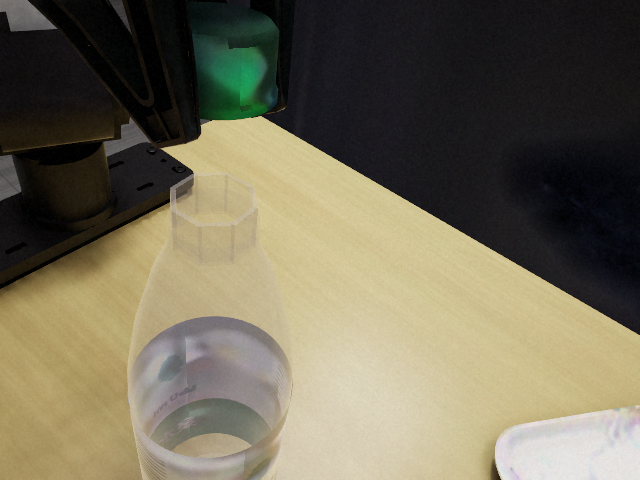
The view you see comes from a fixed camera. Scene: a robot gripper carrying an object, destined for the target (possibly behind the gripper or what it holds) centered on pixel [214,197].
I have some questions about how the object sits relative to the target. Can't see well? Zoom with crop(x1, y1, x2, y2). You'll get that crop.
crop(60, 10, 370, 320)
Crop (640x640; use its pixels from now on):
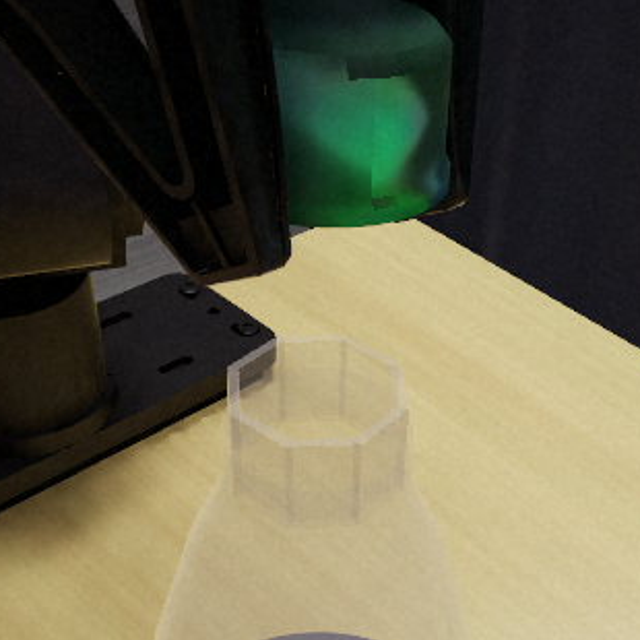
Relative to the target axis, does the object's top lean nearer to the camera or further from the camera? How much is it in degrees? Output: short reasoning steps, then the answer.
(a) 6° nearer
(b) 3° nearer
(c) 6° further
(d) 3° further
If it were straight, the object would be seen about 61° from end-on
It's seen about 67° from end-on
Its top leans 67 - 61 = 6° further from the camera, so its lower end points nearer to the camera
Answer: c
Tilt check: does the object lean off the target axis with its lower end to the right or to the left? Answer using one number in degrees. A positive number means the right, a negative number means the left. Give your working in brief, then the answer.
Lower end at (321, 171)
10 mm back along its center line: (321, 91)
If it were straight, that would be at (321, 94)
The difference has a component of 0.4 px to the left
At about 8.57 px/mm, that's 0.4 / 8.57 = 0.0 mm
Its top leans asin(0.0 / 10) = 0° that way
Answer: 0
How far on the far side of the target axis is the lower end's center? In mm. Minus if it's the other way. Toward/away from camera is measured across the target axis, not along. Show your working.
Lower end at (321, 171), target at (318, 387)
Gap along the axis ≈ 26.5 mm
Pushed straight on, it lands at (319, 342)
Its miss has a component of 45.3 px further from the camera
Scale that way ≈ 4.5 px/mm
Offset = 45.3 / 4.5 = 10.1 mm
Answer: +10.1
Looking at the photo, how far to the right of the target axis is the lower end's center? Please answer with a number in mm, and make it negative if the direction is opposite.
+0.1
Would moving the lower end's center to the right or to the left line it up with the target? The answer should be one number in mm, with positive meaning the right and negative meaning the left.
-0.1
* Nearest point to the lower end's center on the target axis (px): (320, 213)
